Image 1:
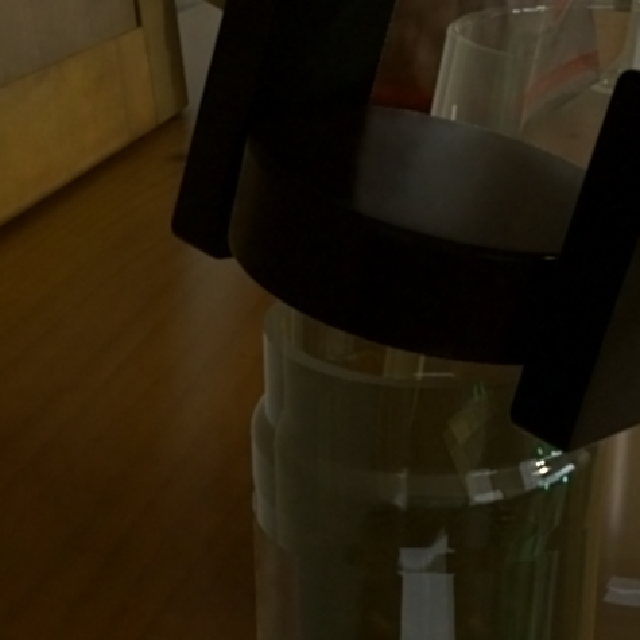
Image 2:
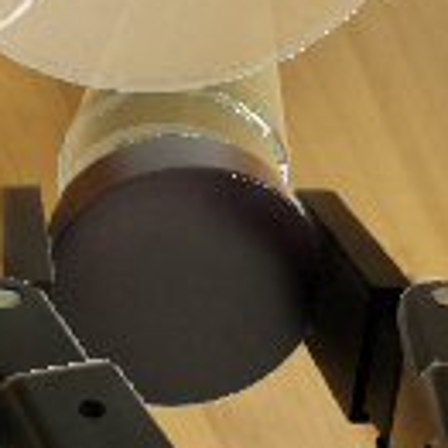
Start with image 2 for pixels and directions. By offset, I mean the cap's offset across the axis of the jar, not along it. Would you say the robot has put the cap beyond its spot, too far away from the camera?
Yes

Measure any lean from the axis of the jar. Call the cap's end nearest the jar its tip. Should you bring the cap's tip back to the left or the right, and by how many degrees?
The right, 11°

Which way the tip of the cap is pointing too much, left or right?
It points too much to the left.

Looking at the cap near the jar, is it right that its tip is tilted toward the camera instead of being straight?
No

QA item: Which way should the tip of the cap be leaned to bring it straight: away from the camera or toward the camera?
The tip should be leaned 5° toward the camera.

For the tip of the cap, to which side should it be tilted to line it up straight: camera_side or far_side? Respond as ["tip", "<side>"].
["tip", "camera_side"]
